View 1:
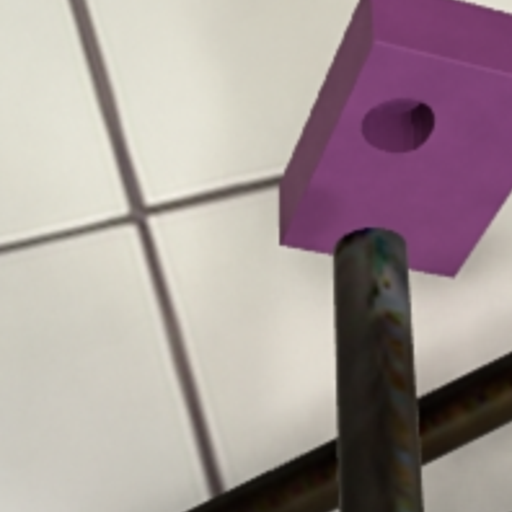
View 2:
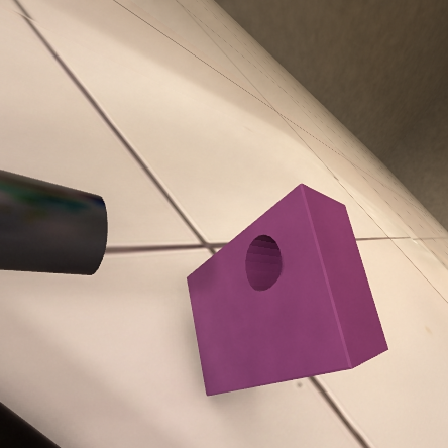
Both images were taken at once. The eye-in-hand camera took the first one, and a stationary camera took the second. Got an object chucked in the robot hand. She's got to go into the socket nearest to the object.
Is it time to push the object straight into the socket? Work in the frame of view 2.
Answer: Not yet. Swing the object's rear end 2.9° down in the image, pivoting on its leading end. Move the object 2.3 mm down in the image and 9.8 mm closer to the camera. Then guide it straight in.

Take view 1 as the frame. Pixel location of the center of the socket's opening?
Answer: [399, 126]

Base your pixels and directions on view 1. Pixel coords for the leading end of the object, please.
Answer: [371, 253]

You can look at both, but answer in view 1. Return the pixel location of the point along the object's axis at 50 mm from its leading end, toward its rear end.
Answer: [379, 427]

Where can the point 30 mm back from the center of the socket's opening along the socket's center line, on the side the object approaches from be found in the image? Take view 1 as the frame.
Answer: [407, 220]

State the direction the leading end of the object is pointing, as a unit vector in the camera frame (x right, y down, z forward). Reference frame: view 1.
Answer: [-0.04, -0.84, 0.55]

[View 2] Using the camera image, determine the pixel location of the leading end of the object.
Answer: [95, 236]

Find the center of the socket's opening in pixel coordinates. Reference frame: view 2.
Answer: [262, 263]

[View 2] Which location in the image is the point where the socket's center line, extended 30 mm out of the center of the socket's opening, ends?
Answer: [142, 252]

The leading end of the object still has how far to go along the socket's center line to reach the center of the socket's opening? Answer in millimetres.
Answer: 35.4 mm

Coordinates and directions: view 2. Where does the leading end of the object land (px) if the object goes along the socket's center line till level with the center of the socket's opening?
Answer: [245, 254]

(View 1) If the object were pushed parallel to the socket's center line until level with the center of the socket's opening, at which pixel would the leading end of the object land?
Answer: [364, 141]
